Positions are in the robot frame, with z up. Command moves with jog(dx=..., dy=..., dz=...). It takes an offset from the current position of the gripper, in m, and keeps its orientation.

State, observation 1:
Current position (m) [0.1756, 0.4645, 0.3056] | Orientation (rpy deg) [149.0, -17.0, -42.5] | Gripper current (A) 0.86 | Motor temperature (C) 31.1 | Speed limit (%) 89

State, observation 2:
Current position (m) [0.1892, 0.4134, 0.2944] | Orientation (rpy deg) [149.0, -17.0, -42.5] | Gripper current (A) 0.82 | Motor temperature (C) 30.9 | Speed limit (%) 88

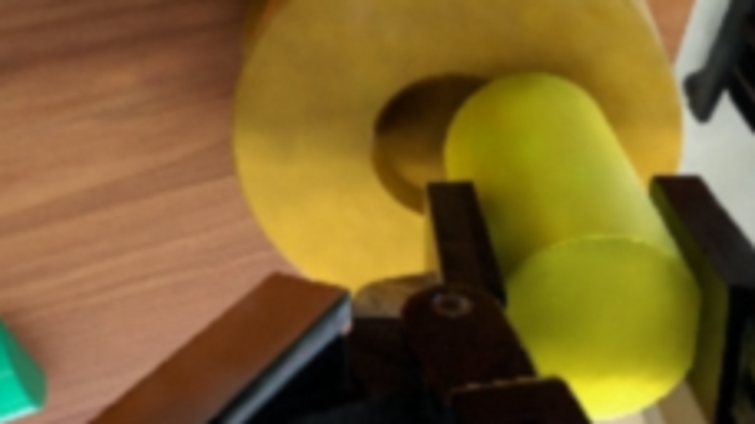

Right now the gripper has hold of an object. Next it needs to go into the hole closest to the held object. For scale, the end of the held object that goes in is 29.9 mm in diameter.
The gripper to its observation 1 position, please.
jog(dx=-0.0136, dy=0.0511, dz=0.0112)
